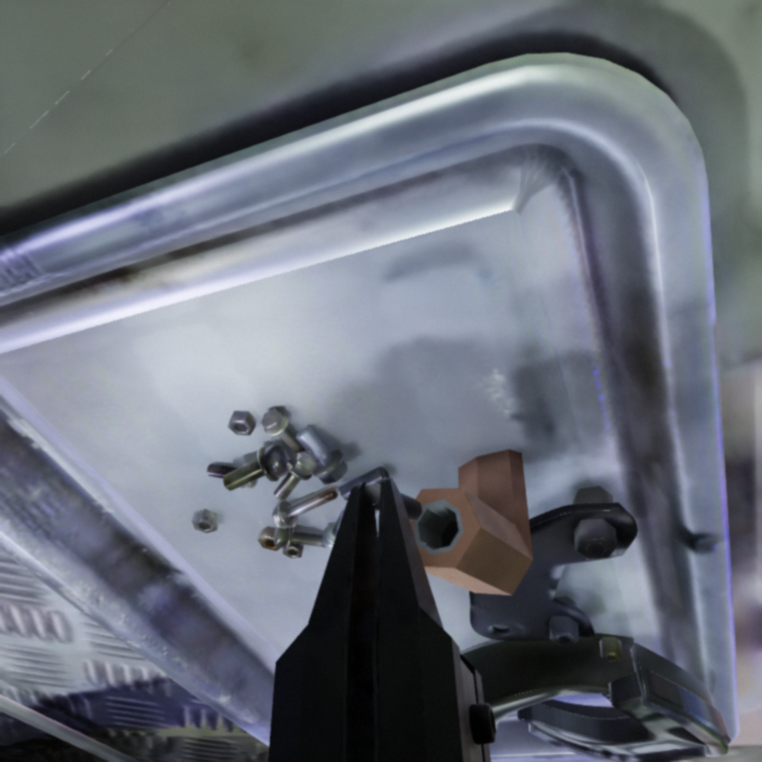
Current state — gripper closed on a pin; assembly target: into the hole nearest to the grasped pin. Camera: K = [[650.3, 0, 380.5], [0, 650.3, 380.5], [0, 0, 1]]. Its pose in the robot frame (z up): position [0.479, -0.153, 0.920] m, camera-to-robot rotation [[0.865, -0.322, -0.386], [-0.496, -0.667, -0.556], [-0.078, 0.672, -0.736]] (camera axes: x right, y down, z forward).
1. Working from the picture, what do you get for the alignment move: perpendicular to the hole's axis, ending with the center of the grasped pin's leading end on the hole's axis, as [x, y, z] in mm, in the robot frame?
[3.2, -1.1, 3.1]
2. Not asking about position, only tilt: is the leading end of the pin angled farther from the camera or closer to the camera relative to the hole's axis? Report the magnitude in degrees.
farther, 7°
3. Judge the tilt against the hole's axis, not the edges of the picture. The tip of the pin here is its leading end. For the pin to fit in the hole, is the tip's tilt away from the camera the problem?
Yes
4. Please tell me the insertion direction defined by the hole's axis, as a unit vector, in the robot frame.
[0.00, -0.95, -0.32]
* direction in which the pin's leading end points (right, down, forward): [0.43, 0.31, 0.85]
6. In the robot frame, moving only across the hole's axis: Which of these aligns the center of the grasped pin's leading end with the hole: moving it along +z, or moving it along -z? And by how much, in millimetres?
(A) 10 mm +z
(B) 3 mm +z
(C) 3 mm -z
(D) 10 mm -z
B
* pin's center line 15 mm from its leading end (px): [382, 498]
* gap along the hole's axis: 5 mm
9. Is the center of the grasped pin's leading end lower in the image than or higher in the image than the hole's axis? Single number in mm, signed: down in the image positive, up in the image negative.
0
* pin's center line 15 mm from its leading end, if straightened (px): [377, 490]
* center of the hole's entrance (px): [437, 526]
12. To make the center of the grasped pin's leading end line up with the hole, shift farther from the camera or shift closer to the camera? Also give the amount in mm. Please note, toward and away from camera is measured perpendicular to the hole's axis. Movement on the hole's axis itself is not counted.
closer, 5 mm
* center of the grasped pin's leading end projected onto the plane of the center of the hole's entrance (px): [422, 515]
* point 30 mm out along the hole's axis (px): [366, 486]
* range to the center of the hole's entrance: 14.4 cm
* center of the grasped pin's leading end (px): [412, 510]
